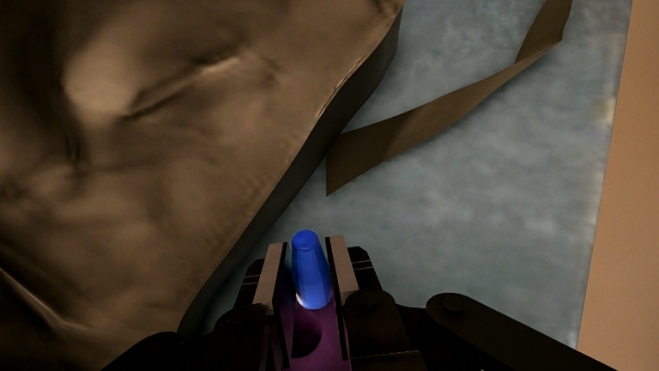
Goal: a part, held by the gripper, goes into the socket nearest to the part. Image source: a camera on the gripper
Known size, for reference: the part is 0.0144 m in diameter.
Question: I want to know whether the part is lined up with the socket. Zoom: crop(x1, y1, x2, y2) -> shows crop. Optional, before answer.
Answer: crop(230, 201, 400, 371)
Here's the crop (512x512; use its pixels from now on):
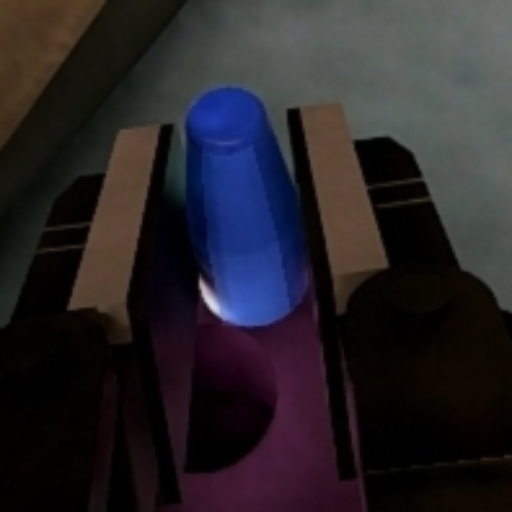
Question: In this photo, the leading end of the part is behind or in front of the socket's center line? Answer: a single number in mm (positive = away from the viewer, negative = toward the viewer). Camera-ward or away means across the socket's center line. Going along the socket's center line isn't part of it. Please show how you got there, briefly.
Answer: Leading end at (254, 275), socket at (204, 394)
Gap along the axis ≈ 6.2 mm
Pushed straight in, it lands at (259, 299)
Its miss has a component of 74.4 px away from the viewer
Scale that way ≈ 7.26 px/mm
Offset = 74.4 / 7.26 = 10.2 mm
Final answer: 10.2
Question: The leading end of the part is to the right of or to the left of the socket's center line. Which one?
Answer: Right
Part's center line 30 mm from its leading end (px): (228, 134)
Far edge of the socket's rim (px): (189, 326)
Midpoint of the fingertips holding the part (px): (242, 214)
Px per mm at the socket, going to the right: 8.1
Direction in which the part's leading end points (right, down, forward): [0.07, 0.75, 0.66]
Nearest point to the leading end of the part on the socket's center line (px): (197, 372)
